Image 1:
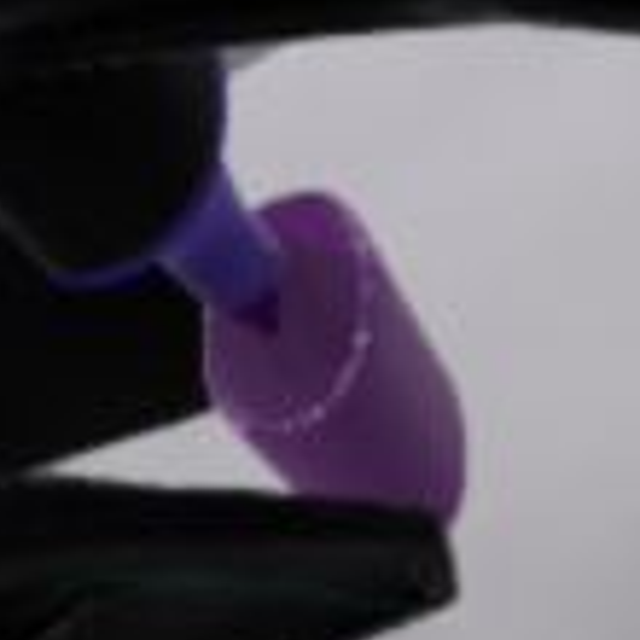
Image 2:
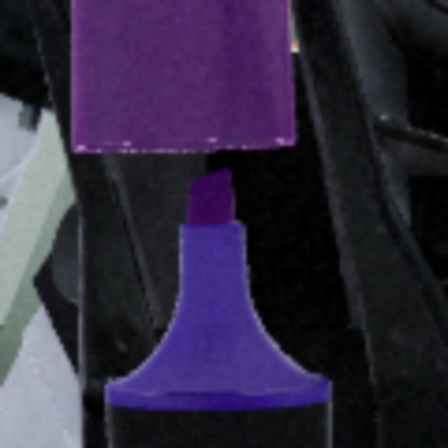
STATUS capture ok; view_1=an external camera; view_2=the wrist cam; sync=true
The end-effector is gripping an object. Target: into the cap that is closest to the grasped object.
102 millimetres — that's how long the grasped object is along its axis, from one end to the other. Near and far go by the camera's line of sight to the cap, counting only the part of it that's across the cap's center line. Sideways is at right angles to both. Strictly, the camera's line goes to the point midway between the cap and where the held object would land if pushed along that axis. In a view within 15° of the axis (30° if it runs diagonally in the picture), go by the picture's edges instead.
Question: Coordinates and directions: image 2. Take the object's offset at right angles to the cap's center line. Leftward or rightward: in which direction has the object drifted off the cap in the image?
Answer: Rightward
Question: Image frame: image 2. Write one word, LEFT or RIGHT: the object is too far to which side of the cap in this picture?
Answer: RIGHT
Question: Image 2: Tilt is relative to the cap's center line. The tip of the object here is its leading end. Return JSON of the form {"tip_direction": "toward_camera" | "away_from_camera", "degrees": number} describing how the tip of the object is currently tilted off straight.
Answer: {"tip_direction": "toward_camera", "degrees": 2}
